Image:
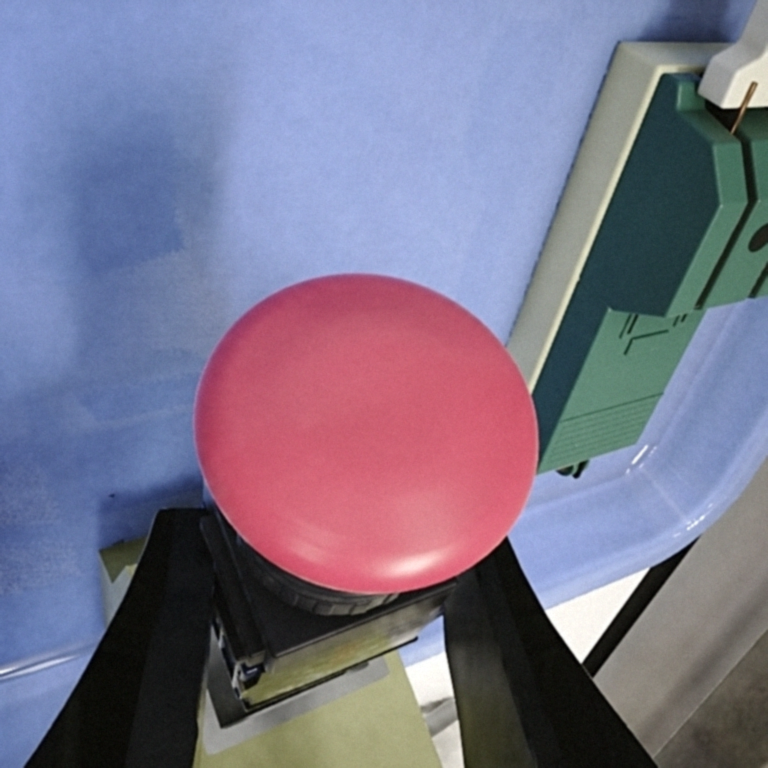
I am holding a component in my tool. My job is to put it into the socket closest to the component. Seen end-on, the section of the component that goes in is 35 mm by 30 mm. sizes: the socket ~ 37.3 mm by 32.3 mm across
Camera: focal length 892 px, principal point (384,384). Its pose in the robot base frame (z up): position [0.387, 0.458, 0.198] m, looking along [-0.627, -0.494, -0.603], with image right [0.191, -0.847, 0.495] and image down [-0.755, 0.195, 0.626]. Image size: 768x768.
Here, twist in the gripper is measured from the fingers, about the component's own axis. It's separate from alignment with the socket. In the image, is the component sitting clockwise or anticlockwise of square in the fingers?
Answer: anticlockwise
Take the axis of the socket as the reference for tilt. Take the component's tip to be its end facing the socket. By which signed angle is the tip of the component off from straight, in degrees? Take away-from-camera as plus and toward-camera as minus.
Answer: +9°
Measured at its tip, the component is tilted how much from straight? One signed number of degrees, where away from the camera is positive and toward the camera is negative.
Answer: +9°
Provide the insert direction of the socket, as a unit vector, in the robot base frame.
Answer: [-0.89, 0.00, -0.46]
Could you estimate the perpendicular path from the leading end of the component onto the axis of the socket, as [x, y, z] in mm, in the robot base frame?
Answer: [-0.7, -6.9, 1.3]
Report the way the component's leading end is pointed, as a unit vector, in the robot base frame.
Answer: [-0.94, -0.18, -0.30]
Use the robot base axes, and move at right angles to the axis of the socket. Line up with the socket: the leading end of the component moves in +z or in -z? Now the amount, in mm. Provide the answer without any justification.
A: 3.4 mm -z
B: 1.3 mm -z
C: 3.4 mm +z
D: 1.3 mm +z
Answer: D
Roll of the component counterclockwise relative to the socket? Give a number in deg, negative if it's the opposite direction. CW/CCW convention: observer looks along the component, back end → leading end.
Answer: -1
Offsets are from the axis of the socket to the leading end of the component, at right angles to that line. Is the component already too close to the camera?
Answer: Yes
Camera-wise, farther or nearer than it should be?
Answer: Nearer
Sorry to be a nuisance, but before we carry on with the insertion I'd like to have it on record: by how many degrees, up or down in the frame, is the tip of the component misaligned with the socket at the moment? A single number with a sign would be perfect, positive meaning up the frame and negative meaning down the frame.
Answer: -11°
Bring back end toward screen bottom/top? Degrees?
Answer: Toward screen bottom, 11°
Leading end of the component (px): (303,598)
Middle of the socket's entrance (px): (274,627)
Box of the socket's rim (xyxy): [173, 536, 369, 731]
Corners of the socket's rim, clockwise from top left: (173,586), (321,536), (369,666), (221,731)
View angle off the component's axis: 17 degrees
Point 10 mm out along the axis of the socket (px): (288,620)
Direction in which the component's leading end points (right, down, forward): [-0.18, 0.48, 0.86]
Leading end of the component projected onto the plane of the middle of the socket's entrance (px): (244,631)
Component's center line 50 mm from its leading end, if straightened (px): (421,533)
